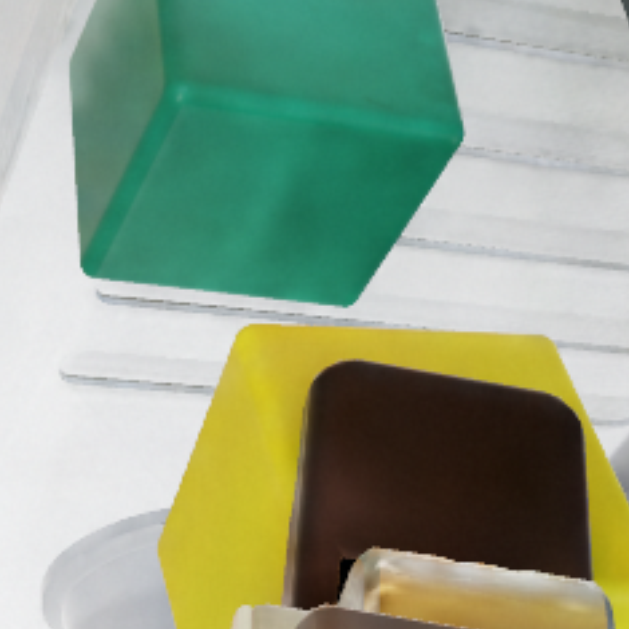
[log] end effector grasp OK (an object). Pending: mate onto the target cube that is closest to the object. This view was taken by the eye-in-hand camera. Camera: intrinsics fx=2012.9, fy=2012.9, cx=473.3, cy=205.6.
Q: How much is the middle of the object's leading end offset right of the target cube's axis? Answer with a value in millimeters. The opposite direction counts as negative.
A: 3.7

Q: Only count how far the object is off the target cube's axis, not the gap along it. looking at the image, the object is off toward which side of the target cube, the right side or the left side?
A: the right side

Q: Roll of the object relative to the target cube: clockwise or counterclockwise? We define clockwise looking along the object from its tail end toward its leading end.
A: counterclockwise

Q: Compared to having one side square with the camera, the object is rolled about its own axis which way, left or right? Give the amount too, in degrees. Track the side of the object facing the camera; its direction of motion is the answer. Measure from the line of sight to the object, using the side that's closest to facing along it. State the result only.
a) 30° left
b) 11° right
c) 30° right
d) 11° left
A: c

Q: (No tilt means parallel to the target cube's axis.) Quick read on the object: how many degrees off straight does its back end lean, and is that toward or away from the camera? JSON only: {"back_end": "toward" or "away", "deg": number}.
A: {"back_end": "toward", "deg": 9}

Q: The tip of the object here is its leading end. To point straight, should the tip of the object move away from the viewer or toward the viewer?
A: toward

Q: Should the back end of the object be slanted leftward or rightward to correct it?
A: It should be slanted leftward.

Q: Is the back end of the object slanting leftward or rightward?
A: It slants rightward.

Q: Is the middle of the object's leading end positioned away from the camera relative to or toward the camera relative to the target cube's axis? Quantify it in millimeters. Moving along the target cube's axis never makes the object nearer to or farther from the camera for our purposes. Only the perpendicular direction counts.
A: away, 0.4 mm

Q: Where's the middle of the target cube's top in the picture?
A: (273, 213)

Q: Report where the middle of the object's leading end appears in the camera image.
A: (350, 437)

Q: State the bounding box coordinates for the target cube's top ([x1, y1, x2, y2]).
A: [80, 93, 473, 315]

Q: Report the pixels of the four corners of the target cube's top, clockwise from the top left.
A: (175, 93), (473, 138), (355, 315), (80, 286)

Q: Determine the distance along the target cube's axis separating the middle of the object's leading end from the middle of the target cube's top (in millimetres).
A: 25.5 mm

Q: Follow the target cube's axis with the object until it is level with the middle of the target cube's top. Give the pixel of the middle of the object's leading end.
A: (311, 209)

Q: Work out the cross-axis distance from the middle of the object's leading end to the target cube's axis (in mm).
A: 3.7 mm
